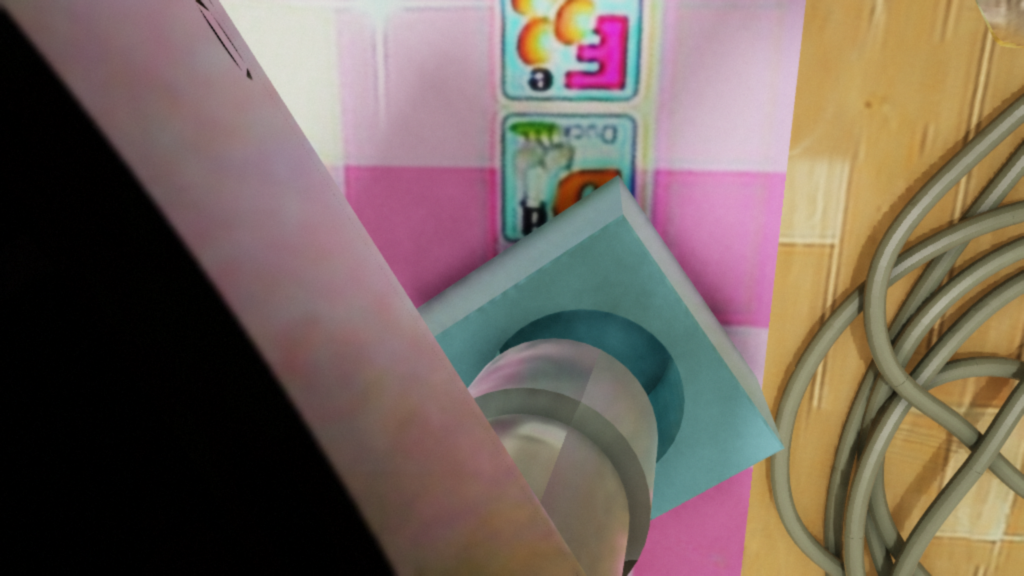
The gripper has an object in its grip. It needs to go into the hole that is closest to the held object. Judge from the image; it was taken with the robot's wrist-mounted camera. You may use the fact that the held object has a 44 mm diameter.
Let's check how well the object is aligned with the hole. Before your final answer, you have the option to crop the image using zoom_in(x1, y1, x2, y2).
zoom_in(330, 126, 780, 576)
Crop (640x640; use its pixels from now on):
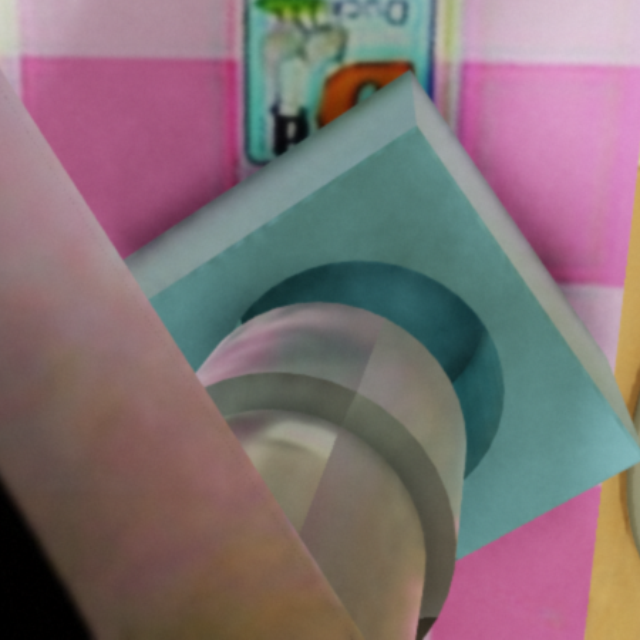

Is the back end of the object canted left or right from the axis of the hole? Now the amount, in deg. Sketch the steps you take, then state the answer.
Leading end at [323, 439]
30 mm back along its center line: [291, 516]
If it were straight, that would be at [315, 548]
The difference has a component of 24.9 px left
At about 7.47 px/mm, that's 24.9 / 7.47 = 3.3 mm
Its back end leans asin(3.3 / 30) = 6° that way, so its leading end points right
Answer: 6 deg left

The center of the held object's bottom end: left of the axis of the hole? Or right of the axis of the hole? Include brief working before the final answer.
Leading end at [323, 439], hole at [359, 393]
Gap along the axis ≈ 14.0 mm
Pushed straight in, it lands at [326, 398]
Its miss has a component of 33.1 px left
Scale that way ≈ 6.04 px/mm
Offset = 33.1 / 6.04 = 5.5 mm
Answer: left

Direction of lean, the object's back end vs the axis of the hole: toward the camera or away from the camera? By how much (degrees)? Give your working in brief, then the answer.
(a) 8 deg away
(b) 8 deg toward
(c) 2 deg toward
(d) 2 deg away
Leading end at [323, 439]
30 mm back along its center line: [291, 516]
If it were straight, that would be at [315, 548]
The difference has a component of 28.0 px toward the camera
At about 6.44 px/mm, that's 28.0 / 6.44 = 4.3 mm
Its back end leans asin(4.3 / 30) = 8° that way, so its leading end points away from the camera
Answer: b

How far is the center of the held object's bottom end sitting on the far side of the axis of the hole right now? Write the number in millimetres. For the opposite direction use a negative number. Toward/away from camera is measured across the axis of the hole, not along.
1.2

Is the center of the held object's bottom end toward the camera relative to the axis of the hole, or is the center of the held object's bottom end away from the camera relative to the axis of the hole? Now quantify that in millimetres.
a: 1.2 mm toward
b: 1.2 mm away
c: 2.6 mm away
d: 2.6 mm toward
b
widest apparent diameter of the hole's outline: 286 px
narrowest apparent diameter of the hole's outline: 255 px
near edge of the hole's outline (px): [367, 260]
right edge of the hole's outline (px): [504, 402]
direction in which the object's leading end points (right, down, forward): [0.19, -0.19, 0.96]
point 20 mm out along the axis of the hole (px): [358, 454]
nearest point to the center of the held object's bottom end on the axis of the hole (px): [359, 434]
